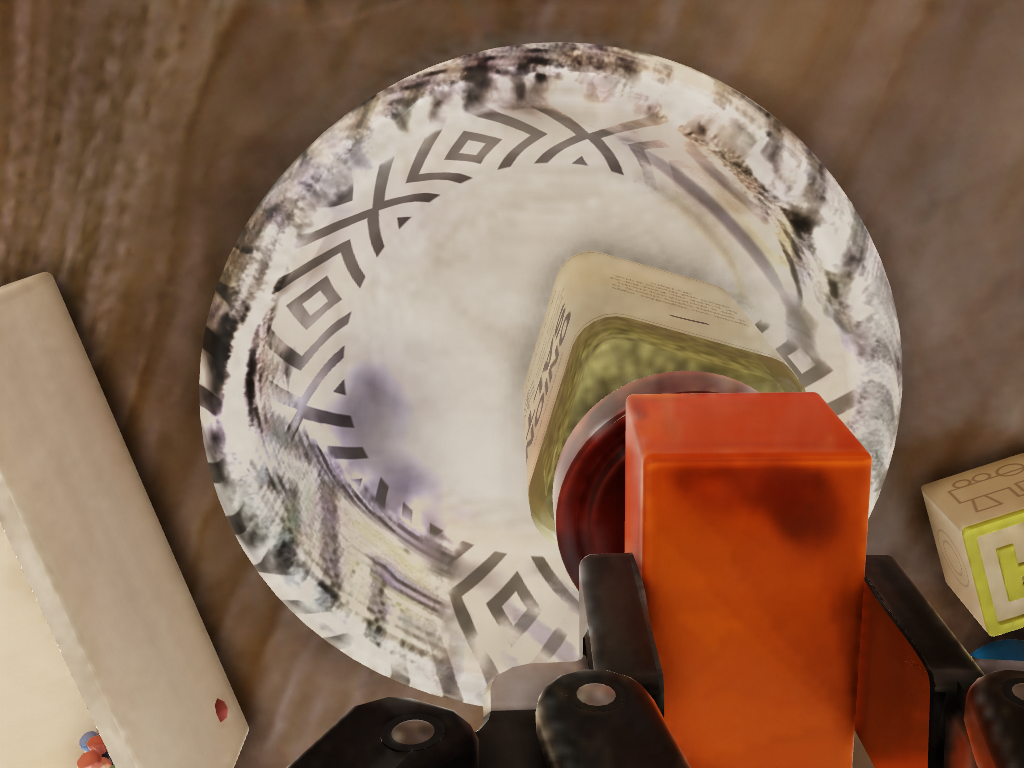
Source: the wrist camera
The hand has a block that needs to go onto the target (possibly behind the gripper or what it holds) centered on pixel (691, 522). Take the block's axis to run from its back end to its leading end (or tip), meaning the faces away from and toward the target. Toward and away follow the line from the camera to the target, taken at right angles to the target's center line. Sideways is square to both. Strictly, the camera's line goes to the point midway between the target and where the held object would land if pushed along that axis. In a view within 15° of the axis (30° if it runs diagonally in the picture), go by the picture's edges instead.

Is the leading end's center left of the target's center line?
No
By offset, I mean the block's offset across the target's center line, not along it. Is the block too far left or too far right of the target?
right
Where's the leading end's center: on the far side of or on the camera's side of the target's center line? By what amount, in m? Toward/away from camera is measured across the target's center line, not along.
Far side, 0.0059 m
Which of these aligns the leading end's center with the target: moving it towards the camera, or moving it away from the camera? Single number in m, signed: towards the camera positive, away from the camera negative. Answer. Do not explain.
0.0059
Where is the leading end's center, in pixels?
[716, 577]
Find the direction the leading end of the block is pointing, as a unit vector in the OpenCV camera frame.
[0.01, -0.27, 0.96]
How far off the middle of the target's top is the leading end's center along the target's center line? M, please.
0.0094 m
